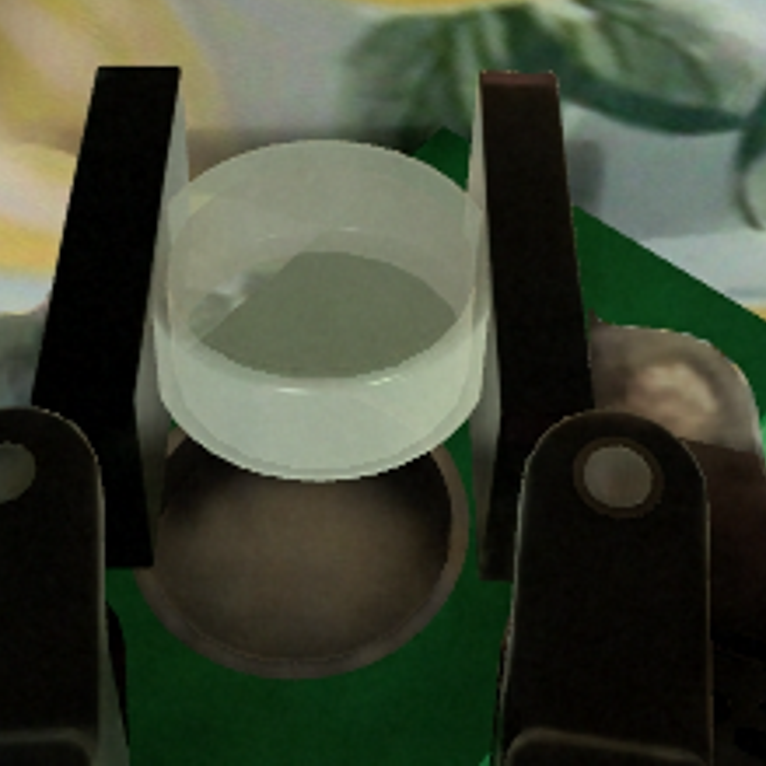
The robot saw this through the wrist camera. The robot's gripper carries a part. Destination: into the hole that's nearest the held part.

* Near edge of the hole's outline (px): (302, 662)

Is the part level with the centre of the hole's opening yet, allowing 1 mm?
No
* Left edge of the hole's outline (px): (143, 525)
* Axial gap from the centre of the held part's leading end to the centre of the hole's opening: 37 mm

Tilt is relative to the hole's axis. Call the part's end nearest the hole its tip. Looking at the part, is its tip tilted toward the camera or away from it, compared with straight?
toward

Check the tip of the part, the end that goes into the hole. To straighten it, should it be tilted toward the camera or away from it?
Away from it
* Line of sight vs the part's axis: 43 degrees
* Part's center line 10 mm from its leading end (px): (321, 266)
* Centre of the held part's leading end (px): (322, 353)
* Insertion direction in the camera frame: [-0.02, 0.69, 0.73]

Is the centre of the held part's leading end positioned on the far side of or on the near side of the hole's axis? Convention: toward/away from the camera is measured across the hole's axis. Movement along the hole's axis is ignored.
Near side
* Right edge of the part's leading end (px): (491, 348)
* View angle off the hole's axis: 31 degrees
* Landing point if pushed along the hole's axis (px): (327, 575)
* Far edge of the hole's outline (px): (295, 390)
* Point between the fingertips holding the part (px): (328, 151)
